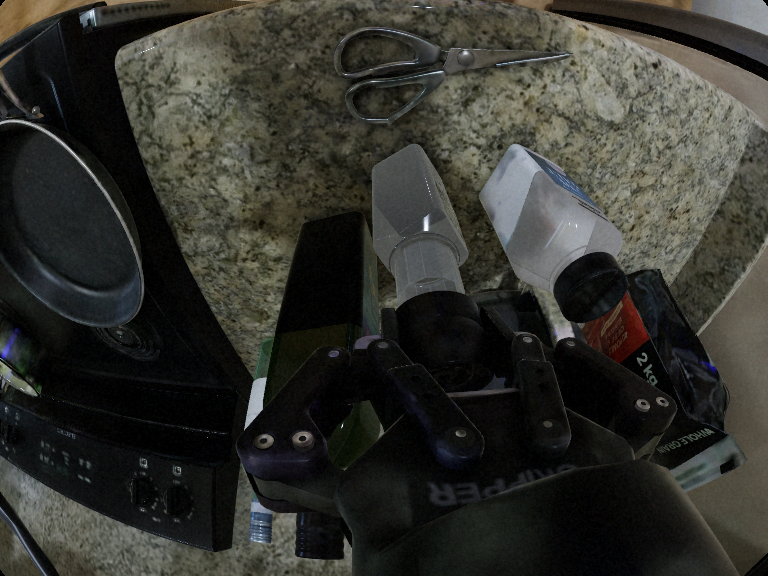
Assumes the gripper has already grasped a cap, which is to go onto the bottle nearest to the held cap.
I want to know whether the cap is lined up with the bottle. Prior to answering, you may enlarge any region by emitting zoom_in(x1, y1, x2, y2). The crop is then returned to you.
zoom_in(310, 180, 540, 410)
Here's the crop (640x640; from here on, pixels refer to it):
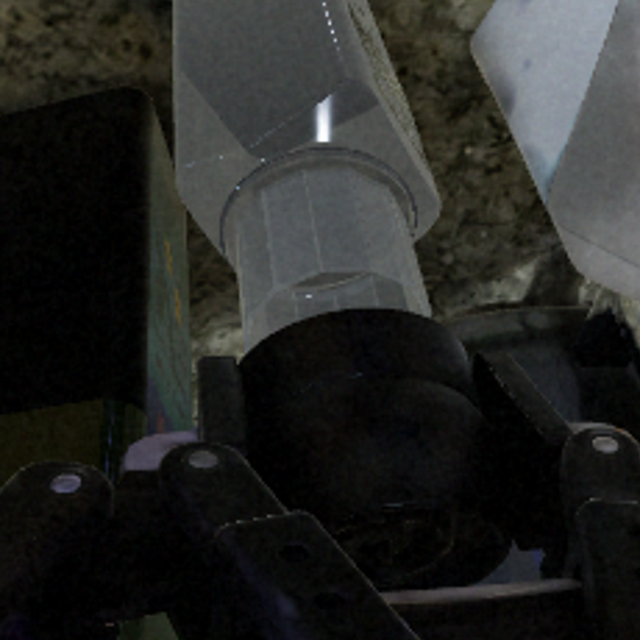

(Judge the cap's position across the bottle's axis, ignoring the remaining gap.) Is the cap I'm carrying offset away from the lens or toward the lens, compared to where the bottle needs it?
It's offset toward the lens.

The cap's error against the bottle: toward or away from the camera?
Toward

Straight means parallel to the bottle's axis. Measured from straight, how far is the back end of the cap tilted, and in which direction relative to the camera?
3.0°, away from the camera

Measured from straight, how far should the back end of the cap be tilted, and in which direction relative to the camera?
3.0°, toward the camera
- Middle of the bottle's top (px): (337, 333)
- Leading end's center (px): (348, 385)
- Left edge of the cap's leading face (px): (229, 405)
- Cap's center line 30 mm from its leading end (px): (370, 523)
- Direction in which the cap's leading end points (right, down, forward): [-0.04, -0.76, 0.65]
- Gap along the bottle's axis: 20.7 mm
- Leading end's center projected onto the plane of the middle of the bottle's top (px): (334, 307)
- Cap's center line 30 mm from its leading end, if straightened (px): (370, 518)
